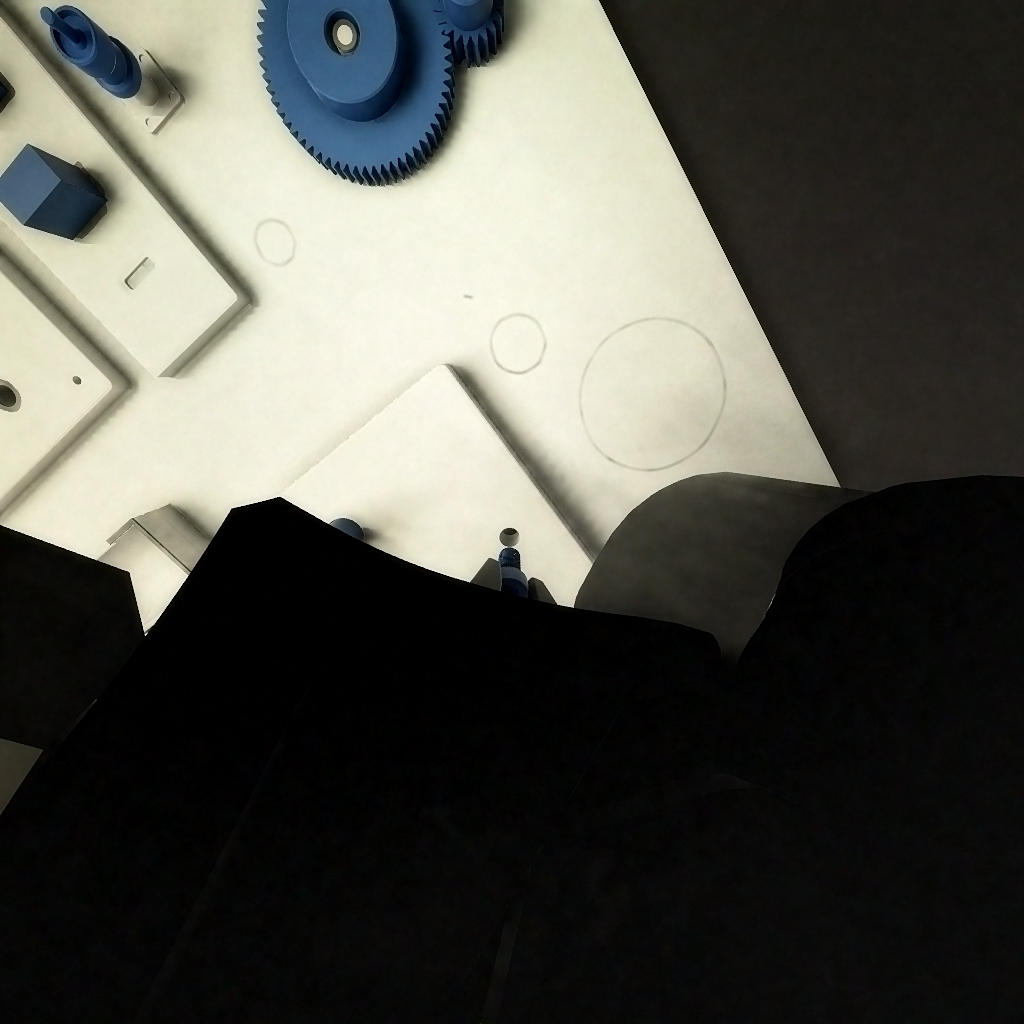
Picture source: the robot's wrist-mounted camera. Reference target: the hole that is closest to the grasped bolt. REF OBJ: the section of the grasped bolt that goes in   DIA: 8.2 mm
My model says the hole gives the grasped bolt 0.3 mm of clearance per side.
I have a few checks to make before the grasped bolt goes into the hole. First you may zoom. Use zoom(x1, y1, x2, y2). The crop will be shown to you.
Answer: zoom(460, 490, 570, 600)
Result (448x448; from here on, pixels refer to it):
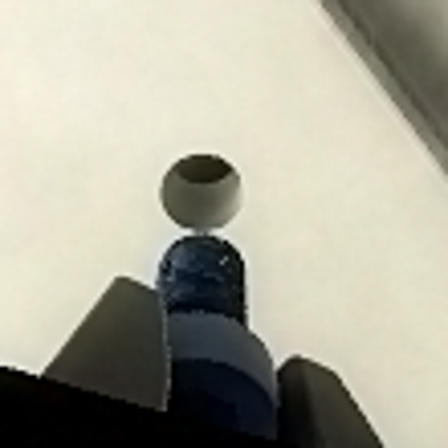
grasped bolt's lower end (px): (201, 270)
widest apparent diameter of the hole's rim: 82 px
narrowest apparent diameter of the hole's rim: 76 px
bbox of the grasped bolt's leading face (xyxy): [158, 230, 245, 309]
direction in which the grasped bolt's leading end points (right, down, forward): [0.01, -0.34, 0.94]
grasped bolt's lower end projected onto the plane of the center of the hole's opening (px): (203, 164)
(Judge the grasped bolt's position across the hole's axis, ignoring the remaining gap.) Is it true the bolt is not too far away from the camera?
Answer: Yes
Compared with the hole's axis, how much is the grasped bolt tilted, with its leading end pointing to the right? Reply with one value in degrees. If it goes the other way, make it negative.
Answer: 0
